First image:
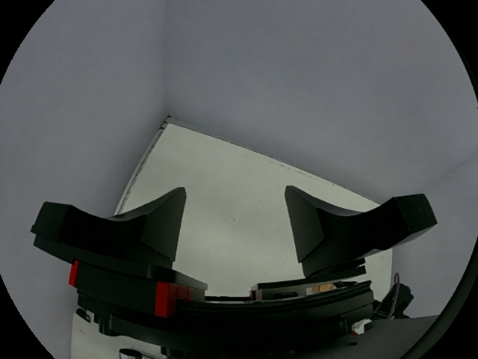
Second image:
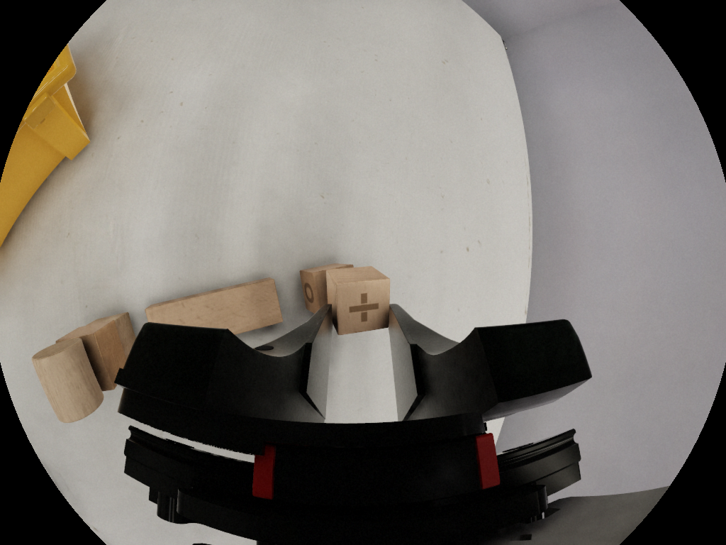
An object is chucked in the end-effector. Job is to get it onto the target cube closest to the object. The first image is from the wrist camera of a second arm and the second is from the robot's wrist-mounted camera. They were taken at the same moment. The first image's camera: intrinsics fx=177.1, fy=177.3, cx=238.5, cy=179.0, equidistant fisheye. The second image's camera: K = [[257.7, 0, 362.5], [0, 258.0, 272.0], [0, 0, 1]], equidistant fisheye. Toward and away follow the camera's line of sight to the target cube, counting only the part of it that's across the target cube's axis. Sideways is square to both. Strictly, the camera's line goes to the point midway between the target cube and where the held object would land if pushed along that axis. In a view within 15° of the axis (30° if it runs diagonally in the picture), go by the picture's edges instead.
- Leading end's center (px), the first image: x=323, y=285
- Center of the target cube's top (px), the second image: x=337, y=290
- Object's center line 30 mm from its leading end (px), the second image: x=364, y=307
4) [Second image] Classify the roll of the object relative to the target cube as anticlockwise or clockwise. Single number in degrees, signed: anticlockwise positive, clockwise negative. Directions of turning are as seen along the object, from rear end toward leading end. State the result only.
-4
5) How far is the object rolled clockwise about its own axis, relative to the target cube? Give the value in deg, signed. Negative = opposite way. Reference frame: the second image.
4
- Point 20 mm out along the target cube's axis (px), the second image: x=351, y=294
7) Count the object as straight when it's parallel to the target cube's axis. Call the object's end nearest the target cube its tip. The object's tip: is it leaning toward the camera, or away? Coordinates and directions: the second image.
away
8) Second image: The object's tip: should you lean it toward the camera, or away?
toward
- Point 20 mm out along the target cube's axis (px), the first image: x=325, y=286
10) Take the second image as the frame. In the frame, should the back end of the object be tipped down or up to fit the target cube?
up
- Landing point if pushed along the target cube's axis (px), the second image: x=343, y=288
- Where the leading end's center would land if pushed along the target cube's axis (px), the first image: x=321, y=285
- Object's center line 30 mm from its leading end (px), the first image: x=330, y=288
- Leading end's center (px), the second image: x=350, y=290
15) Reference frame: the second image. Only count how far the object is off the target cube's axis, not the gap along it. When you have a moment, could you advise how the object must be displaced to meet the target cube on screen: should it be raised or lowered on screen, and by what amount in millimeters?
Lowered, 2.4 mm
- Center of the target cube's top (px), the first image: x=321, y=286
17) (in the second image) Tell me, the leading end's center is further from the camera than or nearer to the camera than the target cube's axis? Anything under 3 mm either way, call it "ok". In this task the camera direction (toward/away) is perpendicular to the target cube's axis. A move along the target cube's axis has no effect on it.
Further
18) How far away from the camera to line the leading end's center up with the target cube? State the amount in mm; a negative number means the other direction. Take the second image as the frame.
-4.1
